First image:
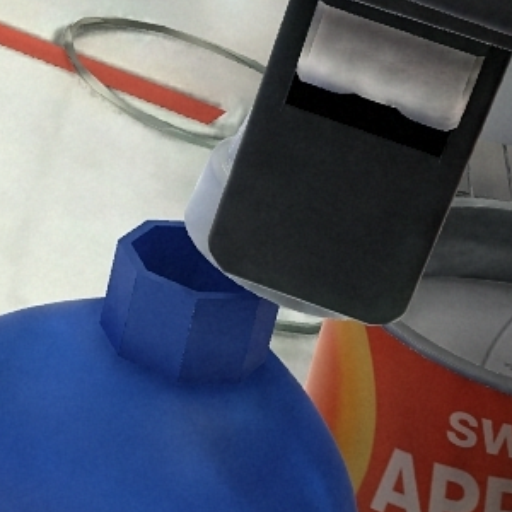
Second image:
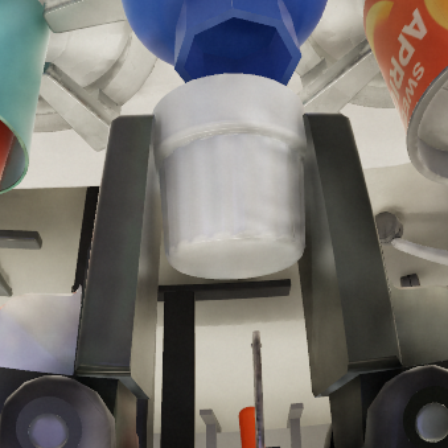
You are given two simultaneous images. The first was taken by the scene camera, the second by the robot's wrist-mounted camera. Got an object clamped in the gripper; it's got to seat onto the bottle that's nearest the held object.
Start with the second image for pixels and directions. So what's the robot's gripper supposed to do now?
Swing the object's back end 10 degrees toward the viewer, pivoting on its leading end. Shift the object 2.5 mm to the right and 8.6 mm toward the viewer. Then push it straight on.
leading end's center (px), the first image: (283, 257)
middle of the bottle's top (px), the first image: (202, 258)
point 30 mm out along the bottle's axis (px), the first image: (262, 18)
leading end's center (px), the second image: (228, 120)
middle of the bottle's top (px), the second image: (238, 63)
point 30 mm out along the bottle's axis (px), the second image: (256, 232)
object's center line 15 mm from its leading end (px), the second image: (232, 206)
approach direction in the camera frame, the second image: [0.02, -0.71, 0.71]
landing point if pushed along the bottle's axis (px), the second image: (226, 104)
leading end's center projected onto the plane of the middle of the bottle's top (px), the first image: (276, 284)

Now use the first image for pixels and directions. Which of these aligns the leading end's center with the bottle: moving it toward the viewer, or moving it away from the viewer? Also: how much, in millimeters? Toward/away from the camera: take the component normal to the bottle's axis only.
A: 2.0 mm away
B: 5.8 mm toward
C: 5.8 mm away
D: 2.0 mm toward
A

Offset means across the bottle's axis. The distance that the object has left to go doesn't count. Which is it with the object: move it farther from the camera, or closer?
Move it farther from the camera, 2.0 mm.
